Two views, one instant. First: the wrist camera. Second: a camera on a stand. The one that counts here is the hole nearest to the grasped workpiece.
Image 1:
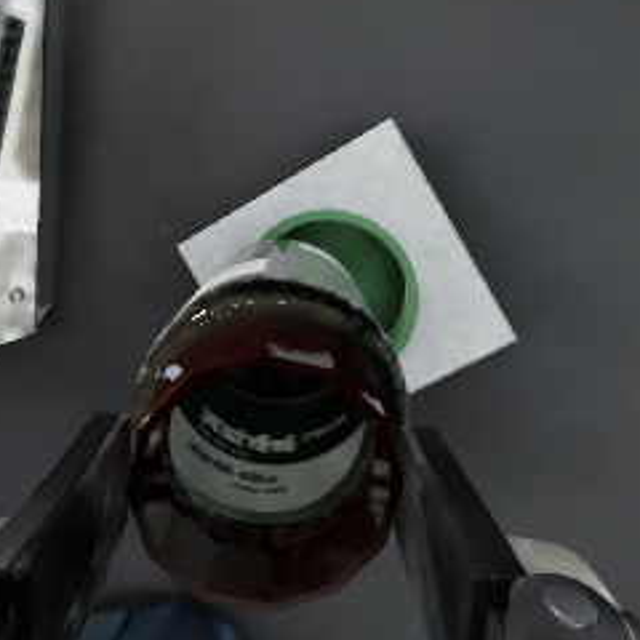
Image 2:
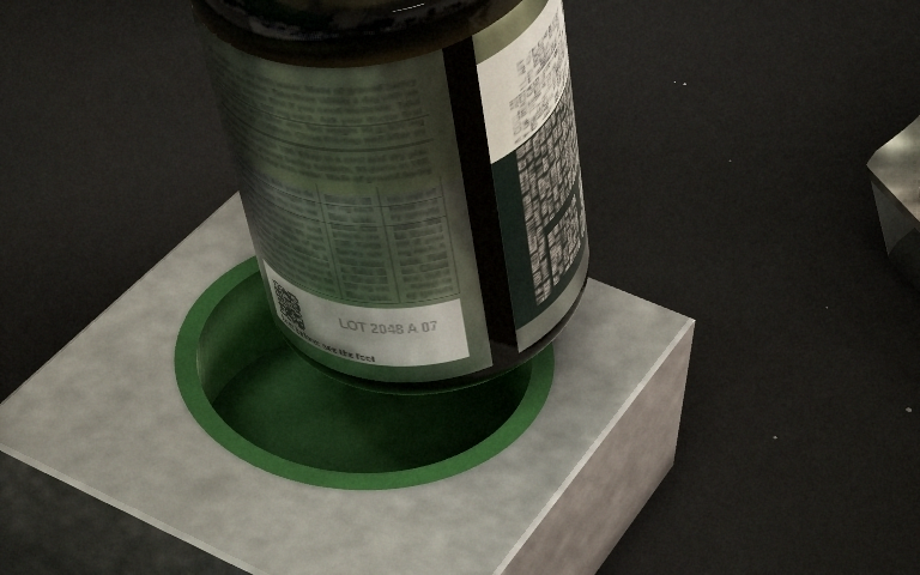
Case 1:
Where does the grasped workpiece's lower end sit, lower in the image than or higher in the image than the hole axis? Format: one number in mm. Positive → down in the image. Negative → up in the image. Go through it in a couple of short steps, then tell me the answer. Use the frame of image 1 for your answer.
Leading end at (281, 315), hole at (327, 299)
Gap along the axis ≈ 5.3 mm
Pushed straight in, it lands at (284, 312)
Its miss has a component of 14.5 px down in the image
Scale that way ≈ 2.4 px/mm
Offset = 14.5 / 2.4 = 6.0 mm
So: +6.0
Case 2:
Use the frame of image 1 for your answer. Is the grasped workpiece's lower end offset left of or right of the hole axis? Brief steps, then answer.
Leading end at (281, 315), hole at (327, 299)
Gap along the axis ≈ 5.3 mm
Pushed straight in, it lands at (284, 312)
Its miss has a component of 42.8 px left
Scale that way ≈ 2.42 px/mm
Offset = 42.8 / 2.42 = 17.7 mm
So: left
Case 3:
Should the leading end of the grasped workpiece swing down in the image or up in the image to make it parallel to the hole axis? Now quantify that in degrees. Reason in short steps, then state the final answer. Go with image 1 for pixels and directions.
Leading end at (281, 315)
50 mm back along its center line: (278, 360)
If it were straight, that would be at (249, 356)
The difference has a component of 3.6 px down in the image
At about 3.22 px/mm, that's 3.6 / 3.22 = 1.1 mm
Its tail end leans asin(1.1 / 50) = 1° that way, so its leading end points up in the image
So: 1 degree down
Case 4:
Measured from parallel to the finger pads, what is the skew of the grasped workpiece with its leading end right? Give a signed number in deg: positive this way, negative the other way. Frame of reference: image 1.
+1
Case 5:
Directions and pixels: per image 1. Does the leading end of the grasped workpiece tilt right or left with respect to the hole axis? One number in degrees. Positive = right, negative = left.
-10
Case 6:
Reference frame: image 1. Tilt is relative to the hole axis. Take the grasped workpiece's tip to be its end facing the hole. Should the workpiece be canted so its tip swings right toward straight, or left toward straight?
Right
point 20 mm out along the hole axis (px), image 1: (321, 310)
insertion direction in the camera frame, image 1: [0.12, -0.09, 0.99]
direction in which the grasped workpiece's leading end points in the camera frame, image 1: [-0.05, -0.12, 0.99]
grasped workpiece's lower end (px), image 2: (430, 286)
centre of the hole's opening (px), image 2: (365, 352)
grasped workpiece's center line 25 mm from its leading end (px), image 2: (413, 193)
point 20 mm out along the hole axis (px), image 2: (366, 274)
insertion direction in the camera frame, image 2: [-0.04, 0.76, 0.65]
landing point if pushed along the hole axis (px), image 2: (430, 307)
